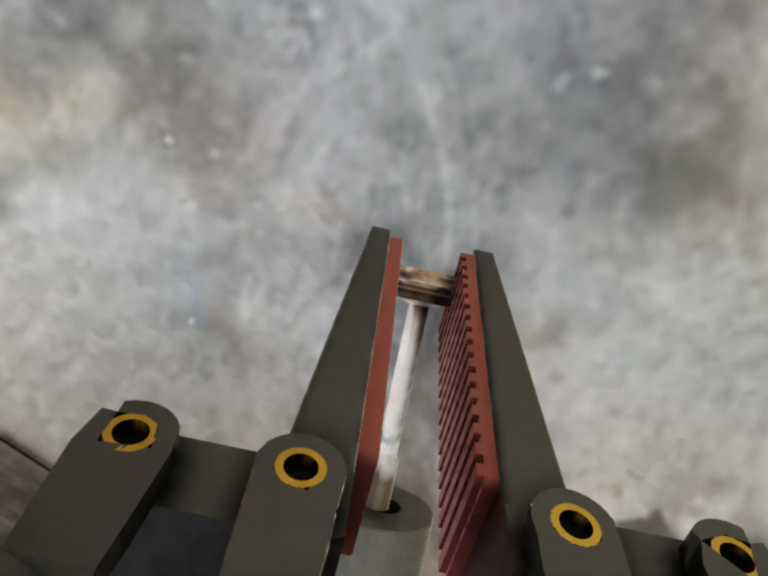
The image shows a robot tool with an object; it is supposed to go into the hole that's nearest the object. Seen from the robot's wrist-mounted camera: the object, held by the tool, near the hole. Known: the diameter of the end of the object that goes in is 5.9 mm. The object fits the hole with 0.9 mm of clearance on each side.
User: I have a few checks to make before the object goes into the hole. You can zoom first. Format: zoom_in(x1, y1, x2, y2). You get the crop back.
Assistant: zoom_in(280, 366, 490, 576)
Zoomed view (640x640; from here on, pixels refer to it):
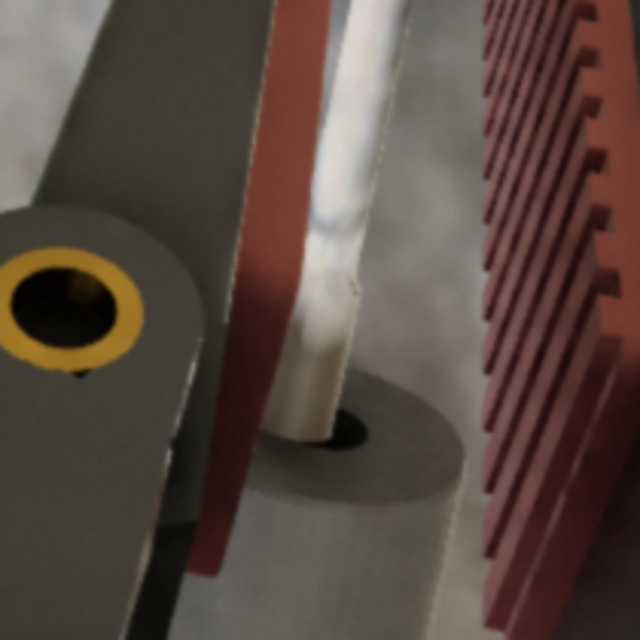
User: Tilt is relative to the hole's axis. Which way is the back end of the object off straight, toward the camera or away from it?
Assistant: Away from the camera, by 7°.
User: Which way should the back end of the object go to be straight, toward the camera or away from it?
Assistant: Toward the camera, by 7°.
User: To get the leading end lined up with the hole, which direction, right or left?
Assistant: right
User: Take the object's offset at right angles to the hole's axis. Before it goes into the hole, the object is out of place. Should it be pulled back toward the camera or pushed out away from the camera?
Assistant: Pushed out
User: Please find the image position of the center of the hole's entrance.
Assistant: [320, 425]
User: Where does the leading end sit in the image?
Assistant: [292, 426]
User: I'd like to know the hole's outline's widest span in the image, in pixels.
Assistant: 99 px
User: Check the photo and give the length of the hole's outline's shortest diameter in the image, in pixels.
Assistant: 45 px
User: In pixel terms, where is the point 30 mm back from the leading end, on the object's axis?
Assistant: [375, 37]
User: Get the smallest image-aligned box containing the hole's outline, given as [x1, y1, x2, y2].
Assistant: [271, 401, 369, 450]
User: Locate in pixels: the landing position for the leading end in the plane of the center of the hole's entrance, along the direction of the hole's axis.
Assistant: [288, 446]
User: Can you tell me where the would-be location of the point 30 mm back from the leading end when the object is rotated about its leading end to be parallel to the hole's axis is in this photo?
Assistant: [368, 46]
